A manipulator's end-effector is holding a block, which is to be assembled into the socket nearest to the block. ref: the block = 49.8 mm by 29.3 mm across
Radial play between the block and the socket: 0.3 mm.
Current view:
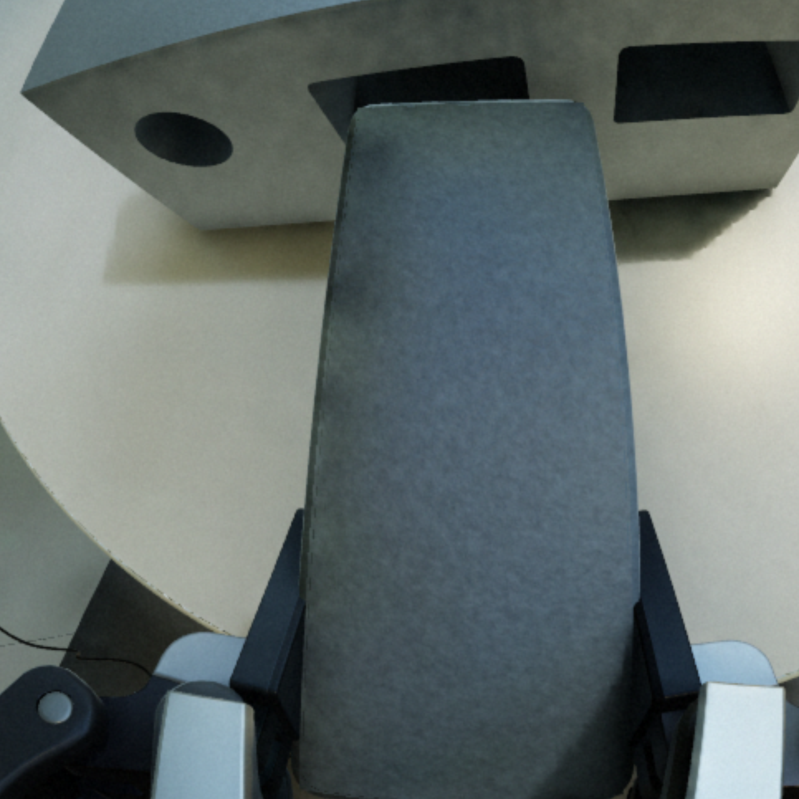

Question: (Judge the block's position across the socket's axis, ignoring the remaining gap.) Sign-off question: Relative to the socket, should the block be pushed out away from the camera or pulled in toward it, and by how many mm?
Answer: Out away from the camera, 4.5 mm
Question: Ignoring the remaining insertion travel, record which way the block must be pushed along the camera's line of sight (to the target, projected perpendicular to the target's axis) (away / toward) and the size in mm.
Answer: Away, 4.5 mm
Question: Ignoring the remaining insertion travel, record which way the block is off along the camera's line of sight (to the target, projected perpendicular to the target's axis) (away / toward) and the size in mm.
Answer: Toward, 4.5 mm
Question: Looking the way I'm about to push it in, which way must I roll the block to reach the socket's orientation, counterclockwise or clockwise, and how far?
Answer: Counterclockwise, 9°.
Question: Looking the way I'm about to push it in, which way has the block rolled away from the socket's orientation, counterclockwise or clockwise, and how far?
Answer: Clockwise, 9°.
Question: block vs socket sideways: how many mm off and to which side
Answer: 11.4 mm, right
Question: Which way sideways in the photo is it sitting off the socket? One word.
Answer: right
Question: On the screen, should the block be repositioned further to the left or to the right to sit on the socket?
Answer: It should be repositioned further to the left.
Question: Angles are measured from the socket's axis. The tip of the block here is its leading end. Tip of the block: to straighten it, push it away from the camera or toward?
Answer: Toward
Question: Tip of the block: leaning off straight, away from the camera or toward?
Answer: Away
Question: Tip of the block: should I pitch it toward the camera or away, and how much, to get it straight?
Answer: Toward, 7°
